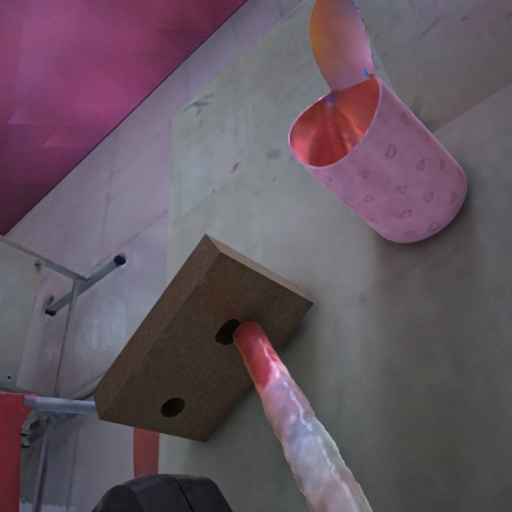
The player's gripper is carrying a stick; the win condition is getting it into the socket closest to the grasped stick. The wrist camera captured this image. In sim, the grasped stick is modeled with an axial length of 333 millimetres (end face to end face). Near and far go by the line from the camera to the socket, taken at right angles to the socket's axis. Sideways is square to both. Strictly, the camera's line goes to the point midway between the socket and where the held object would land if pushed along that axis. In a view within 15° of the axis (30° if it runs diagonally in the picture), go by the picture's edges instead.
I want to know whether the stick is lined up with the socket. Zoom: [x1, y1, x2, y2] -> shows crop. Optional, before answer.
[160, 260, 320, 420]
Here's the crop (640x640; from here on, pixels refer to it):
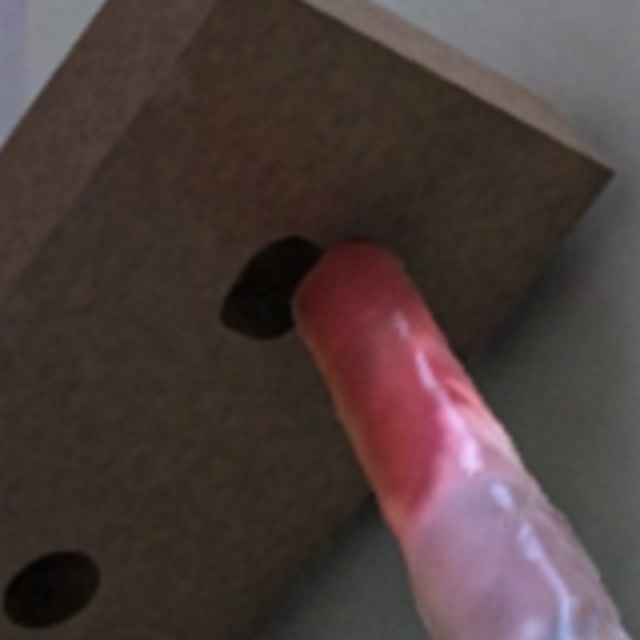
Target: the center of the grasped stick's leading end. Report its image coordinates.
(347, 288)
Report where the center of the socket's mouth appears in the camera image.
(277, 289)
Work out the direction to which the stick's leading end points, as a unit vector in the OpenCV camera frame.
[-0.27, -0.35, 0.90]
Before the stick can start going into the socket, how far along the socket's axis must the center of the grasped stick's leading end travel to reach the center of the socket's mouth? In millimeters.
3.6 mm
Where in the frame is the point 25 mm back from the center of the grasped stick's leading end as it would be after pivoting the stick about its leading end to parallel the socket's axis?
(415, 383)
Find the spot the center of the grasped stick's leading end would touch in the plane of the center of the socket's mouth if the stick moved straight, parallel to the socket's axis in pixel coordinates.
(338, 276)
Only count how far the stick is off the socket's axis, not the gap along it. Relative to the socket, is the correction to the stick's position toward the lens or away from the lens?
Toward the lens
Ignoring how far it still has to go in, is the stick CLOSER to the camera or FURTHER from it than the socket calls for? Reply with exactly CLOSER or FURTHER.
FURTHER
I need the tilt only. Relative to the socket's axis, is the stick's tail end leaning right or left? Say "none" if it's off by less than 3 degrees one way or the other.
left
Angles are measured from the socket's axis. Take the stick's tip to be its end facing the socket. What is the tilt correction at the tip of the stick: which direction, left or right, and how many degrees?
Left, 4°
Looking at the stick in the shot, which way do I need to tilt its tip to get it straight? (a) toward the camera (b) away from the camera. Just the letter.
a
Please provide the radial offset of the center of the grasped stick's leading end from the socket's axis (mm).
11.0
